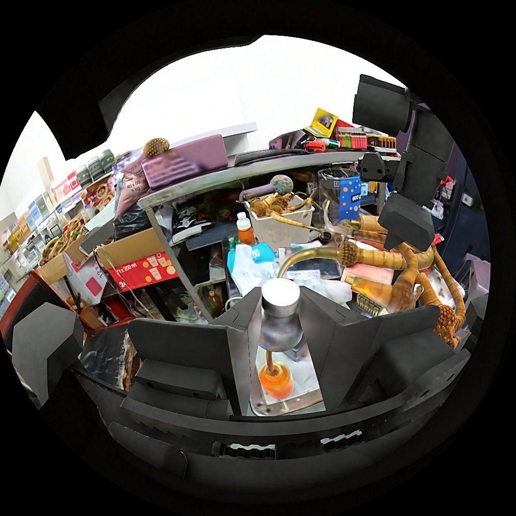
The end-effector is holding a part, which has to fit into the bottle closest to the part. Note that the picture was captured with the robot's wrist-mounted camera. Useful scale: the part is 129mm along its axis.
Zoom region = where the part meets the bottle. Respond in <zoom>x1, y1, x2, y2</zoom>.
<zoom>240, 320, 340, 420</zoom>
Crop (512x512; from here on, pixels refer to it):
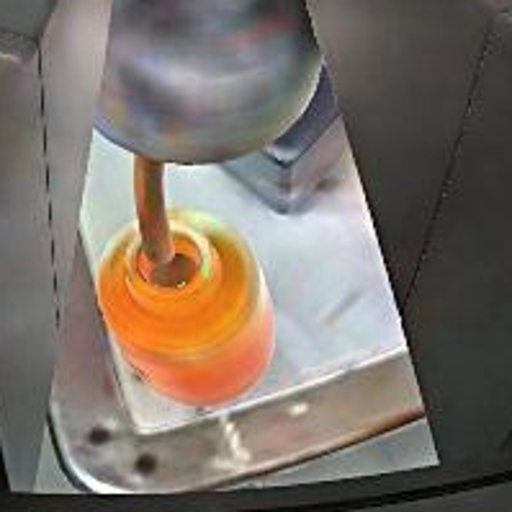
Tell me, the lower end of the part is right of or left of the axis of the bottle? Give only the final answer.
left
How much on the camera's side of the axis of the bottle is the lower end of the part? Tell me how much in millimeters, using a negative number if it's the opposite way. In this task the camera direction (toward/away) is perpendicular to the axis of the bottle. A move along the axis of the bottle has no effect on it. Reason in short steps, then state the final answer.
Lower end at (158, 253), bottle at (168, 258)
Gap along the axis ≈ 14.5 mm
Pushed straight in, it lands at (165, 270)
Its miss has a component of 9.9 px towards the camera
Scale that way ≈ 3.92 px/mm
Offset = 9.9 / 3.92 = 2.5 mm
Answer: 2.5
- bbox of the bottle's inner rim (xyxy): [137, 230, 200, 287]
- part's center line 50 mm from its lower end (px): (168, 158)
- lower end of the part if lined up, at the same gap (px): (161, 240)
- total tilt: 9°
